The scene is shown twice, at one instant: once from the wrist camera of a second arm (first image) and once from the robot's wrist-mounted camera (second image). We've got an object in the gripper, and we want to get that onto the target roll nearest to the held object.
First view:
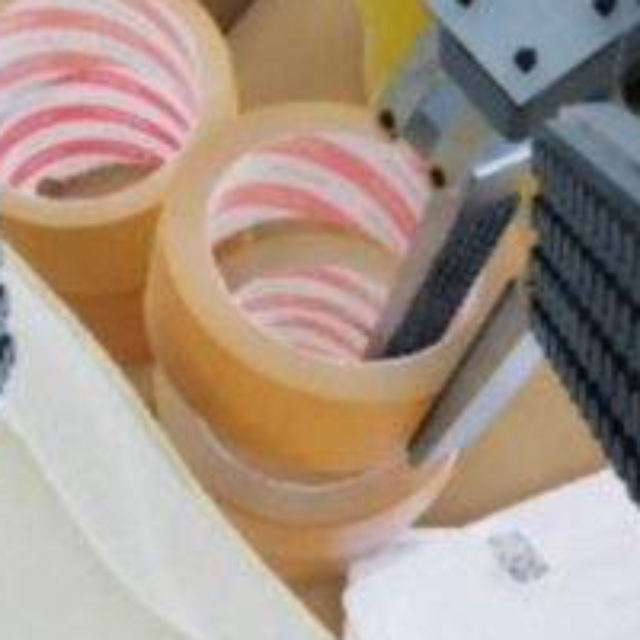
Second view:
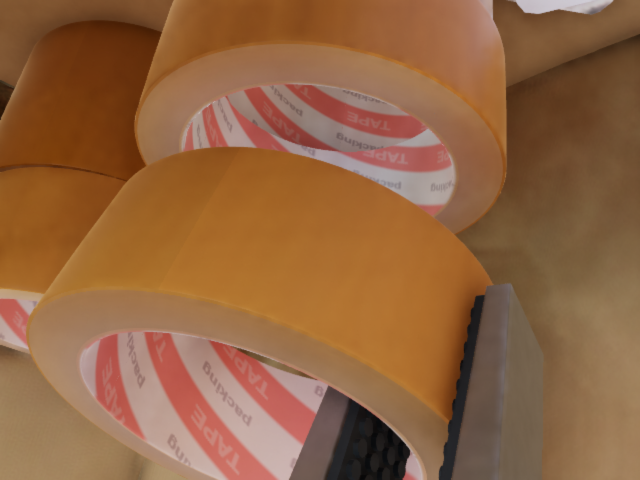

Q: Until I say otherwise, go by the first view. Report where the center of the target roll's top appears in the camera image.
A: (310, 374)
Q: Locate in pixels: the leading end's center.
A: (316, 320)
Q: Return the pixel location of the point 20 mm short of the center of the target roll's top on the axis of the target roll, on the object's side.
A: (310, 348)
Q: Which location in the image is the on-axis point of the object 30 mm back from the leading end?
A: (341, 256)
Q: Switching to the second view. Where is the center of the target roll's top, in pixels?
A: (317, 176)
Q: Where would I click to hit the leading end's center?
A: (297, 303)
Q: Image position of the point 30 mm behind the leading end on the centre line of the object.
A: (254, 412)
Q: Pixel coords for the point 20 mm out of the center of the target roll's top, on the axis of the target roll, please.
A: (307, 239)
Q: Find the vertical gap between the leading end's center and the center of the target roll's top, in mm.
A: 39 mm
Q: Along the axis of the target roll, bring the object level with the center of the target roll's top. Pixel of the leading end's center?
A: (317, 173)
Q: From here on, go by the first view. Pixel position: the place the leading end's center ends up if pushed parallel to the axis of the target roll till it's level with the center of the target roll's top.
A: (315, 374)
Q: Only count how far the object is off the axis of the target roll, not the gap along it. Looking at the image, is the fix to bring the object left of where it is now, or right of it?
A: The fix is to bring it left.
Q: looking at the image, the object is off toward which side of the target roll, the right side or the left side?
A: the right side
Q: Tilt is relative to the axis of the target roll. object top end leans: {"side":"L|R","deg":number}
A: {"side":"R","deg":13.0}
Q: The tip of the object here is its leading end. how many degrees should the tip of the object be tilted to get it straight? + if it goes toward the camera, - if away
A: -10.5°
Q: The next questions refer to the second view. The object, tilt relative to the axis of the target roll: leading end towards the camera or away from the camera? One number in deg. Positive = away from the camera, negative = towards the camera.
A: +12.7
